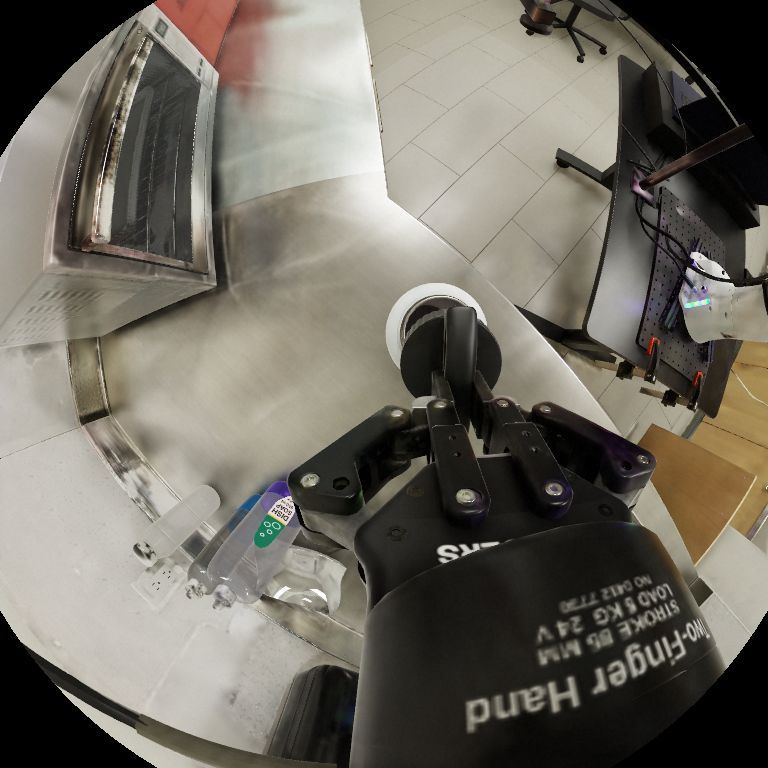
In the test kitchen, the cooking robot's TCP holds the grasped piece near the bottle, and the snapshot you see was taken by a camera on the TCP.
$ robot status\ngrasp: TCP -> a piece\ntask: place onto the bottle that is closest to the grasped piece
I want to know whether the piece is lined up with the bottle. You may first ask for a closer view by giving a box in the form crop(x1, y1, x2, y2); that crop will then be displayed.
crop(300, 210, 530, 440)
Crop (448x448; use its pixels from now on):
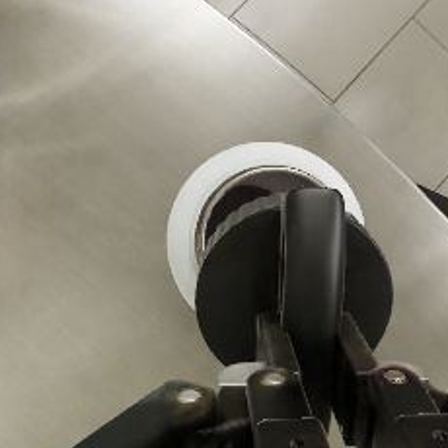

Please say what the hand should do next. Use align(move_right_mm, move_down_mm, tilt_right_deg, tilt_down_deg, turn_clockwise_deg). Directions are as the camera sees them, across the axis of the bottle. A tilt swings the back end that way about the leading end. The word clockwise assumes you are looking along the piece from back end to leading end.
align(-4.4, -14.5, 2, -15, 0)
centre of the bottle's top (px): (276,243)
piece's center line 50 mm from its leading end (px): (305,342)
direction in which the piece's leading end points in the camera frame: [0.11, -0.43, 0.90]
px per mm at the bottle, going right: 2.6
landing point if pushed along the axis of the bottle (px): (286,281)
